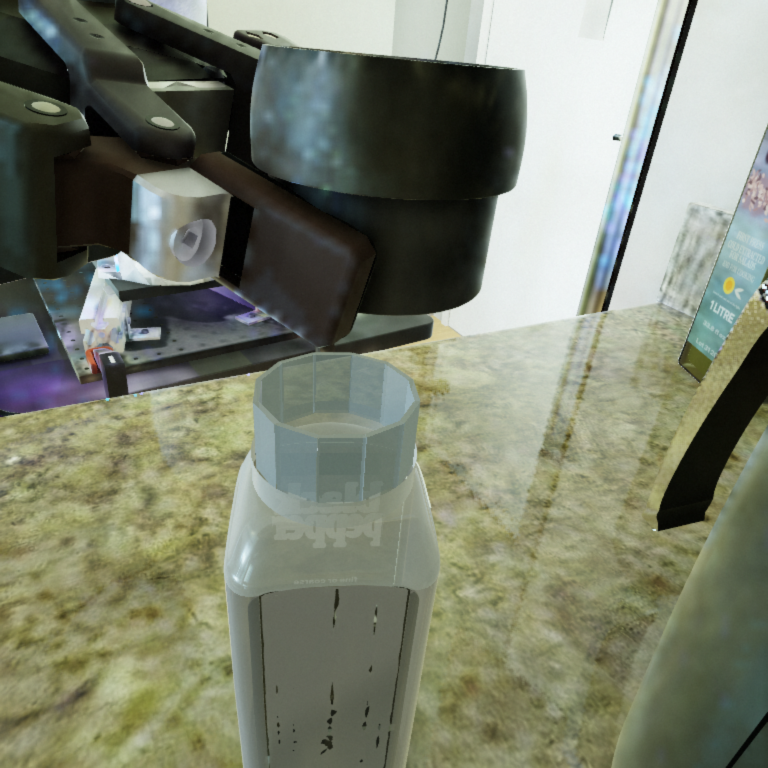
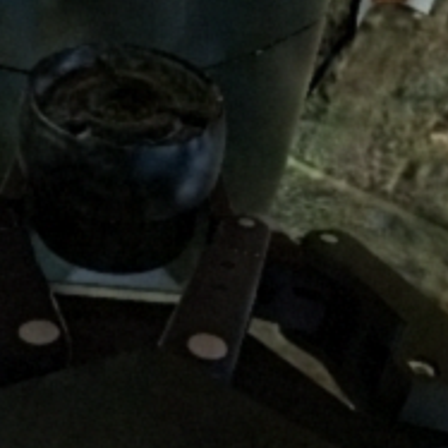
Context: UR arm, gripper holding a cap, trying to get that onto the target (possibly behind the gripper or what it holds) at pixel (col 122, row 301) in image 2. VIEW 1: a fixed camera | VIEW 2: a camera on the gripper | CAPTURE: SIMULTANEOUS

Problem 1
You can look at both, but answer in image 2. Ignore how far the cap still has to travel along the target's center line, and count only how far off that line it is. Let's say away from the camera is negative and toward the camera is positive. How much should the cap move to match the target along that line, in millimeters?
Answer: +5.5 mm
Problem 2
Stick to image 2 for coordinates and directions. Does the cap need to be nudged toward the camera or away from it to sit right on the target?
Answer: Toward it
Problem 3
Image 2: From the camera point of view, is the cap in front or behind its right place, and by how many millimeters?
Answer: Behind, 5.5 mm
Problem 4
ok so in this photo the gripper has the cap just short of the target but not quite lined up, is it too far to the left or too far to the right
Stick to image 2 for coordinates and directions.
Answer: too far to the left
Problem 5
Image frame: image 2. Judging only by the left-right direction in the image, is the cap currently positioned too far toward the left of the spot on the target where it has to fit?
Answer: Yes
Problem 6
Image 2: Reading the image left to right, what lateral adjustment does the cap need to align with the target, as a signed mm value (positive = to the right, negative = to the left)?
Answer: +5.5 mm
